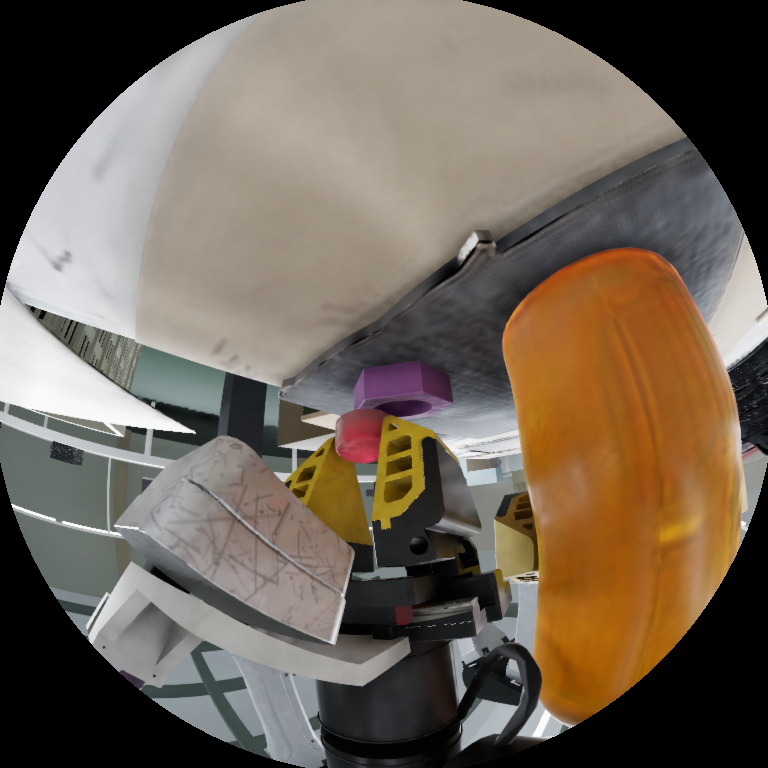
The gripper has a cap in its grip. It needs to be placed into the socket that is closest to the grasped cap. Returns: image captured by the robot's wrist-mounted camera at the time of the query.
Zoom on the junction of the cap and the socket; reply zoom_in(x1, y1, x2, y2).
zoom_in(220, 350, 420, 550)
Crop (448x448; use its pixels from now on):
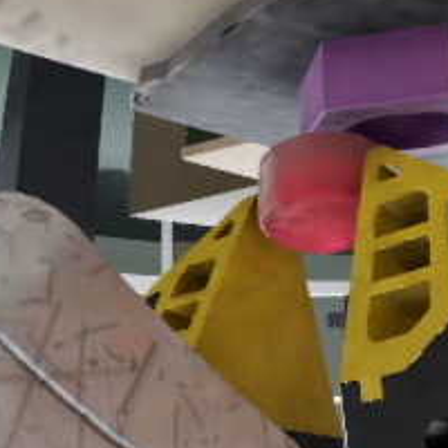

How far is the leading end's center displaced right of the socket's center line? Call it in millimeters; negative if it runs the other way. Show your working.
Leading end at (324, 166), socket at (408, 133)
Gap along the axis ≈ 7.8 mm
Pushed straight in, it lands at (323, 135)
Its miss has a component of 85.3 px left
Scale that way ≈ 4.0 px/mm
Offset = 85.3 / 4.0 = 21.3 mm
Answer: -21.3

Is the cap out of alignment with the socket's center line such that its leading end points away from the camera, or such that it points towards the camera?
Away

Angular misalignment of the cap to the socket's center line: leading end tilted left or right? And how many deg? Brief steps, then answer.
Leading end at (324, 166)
10 mm back along its center line: (326, 201)
If it were straight, that would be at (326, 206)
The difference has a component of 1.4 px right
At about 4.19 px/mm, that's 1.4 / 4.19 = 0.3 mm
Its tail end leans asin(0.3 / 10) = 2° that way, so its leading end points left
Answer: Left, 2°
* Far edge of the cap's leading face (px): (330, 197)
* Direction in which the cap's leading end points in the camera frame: [-0.08, -0.76, 0.64]
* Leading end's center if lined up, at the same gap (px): (411, 163)
